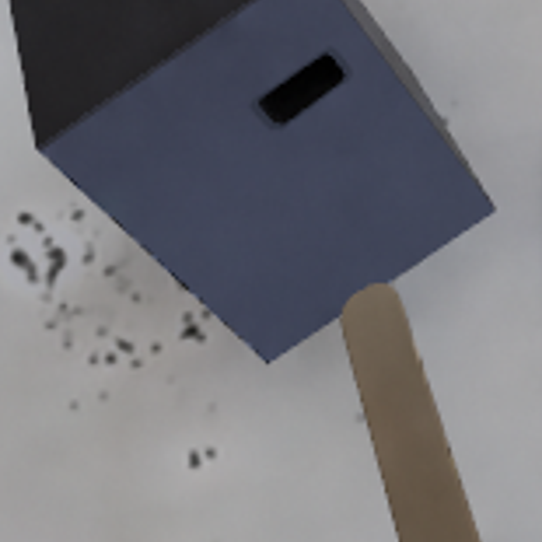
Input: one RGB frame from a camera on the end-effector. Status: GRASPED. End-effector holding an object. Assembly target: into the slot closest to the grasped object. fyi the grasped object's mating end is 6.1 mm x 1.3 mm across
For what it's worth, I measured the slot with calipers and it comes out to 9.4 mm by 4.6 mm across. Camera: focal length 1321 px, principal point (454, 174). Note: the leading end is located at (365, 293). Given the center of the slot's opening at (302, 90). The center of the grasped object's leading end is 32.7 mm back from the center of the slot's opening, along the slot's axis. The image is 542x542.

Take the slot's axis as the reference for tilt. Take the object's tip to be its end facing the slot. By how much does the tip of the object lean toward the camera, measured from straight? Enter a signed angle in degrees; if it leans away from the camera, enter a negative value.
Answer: -2°
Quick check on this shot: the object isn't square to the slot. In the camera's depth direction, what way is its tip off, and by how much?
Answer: Away from the camera, 2°
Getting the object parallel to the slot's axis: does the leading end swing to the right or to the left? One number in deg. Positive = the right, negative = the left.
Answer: -5
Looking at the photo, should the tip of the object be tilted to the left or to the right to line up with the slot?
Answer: To the left.
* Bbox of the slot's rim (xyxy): [260, 53, 343, 123]
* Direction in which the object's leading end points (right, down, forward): [-0.24, -0.58, 0.78]
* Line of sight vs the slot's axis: 35°
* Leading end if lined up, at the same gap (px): (395, 283)
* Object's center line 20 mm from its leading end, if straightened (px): (439, 458)
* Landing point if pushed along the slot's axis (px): (277, 98)
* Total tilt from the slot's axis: 6°
